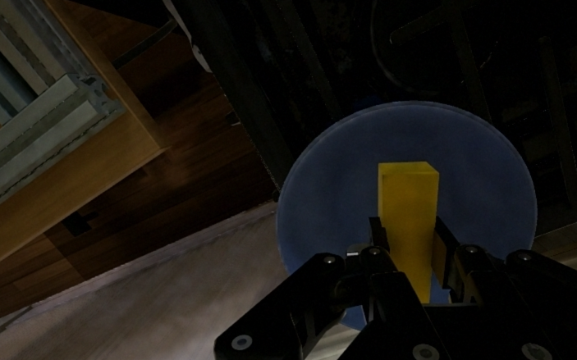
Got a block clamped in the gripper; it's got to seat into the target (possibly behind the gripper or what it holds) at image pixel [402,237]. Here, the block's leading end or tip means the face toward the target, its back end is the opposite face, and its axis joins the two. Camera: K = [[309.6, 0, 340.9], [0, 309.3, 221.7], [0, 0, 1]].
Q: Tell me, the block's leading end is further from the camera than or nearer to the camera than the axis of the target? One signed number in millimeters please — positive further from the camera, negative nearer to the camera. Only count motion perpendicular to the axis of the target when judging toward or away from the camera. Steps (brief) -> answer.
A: Leading end at (400, 230), target at (402, 237)
Gap along the axis ≈ 20.0 mm
Pushed straight in, it lands at (396, 217)
Its miss has a component of 20.7 px nearer to the camera
Scale that way ≈ 1.38 px/mm
Offset = 20.7 / 1.38 = 15.0 mm
Answer: -15.0

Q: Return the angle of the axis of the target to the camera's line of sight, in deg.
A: 27

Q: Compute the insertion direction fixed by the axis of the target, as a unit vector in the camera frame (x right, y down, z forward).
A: [0.05, -0.39, 0.92]

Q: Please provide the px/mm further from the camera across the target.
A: 1.3

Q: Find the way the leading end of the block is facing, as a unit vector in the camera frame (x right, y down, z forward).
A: [0.04, -0.37, 0.93]
